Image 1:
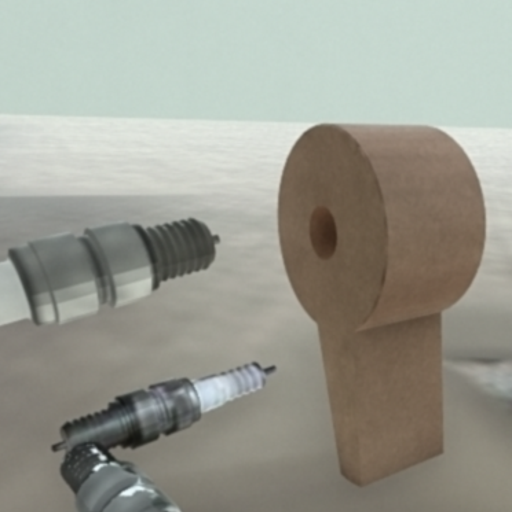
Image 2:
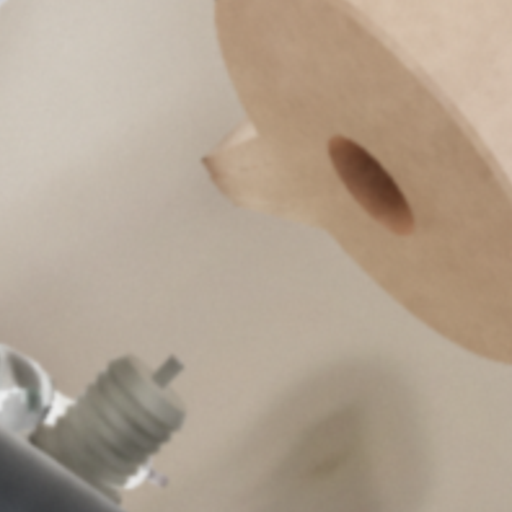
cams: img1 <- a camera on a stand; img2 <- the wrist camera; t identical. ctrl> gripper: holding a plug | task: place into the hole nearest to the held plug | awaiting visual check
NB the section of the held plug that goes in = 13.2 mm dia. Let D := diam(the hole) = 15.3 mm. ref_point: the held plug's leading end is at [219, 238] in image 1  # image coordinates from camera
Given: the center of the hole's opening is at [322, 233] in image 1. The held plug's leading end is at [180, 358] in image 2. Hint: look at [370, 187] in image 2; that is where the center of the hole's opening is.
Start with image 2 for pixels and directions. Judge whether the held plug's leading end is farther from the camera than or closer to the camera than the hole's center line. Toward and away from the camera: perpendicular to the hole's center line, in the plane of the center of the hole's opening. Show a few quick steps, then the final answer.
Image 2: leading end at [180, 358], hole at [370, 187]
Image 1: leading end at [219, 238], hole at [322, 233]
Let g be the gap along the axis, d the offset away from image 2's camera, and s the offset downward in image 2
s ≈ -0.2 mm
In image 2 it looks 28.3 mm out along the axis: 0.96 g + 0.29 d = 28.3
In image 1 it looks -1.5 mm across the axis (down is positive): 0.96 d - 0.28 s = -1.5
Solving: g = 30.0 mm, d = -1.6 mm
So: Closer
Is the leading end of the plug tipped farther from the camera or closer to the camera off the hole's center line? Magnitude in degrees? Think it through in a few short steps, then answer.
If it were straight, the plug would be seen about 88° from end-on
It's seen about 97° from end-on
Its rear end leans 97 - 88 = 9° farther from the camera, so its leading end points closer to the camera
So: Closer, 9°
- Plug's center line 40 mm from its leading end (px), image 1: [50, 281]
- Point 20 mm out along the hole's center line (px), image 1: [257, 240]
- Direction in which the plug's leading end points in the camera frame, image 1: [0.77, -0.31, 0.57]
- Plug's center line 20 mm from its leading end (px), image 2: [76, 466]
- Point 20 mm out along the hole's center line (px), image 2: [241, 304]
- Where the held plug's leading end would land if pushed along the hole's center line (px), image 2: [372, 183]
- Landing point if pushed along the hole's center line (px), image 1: [320, 228]
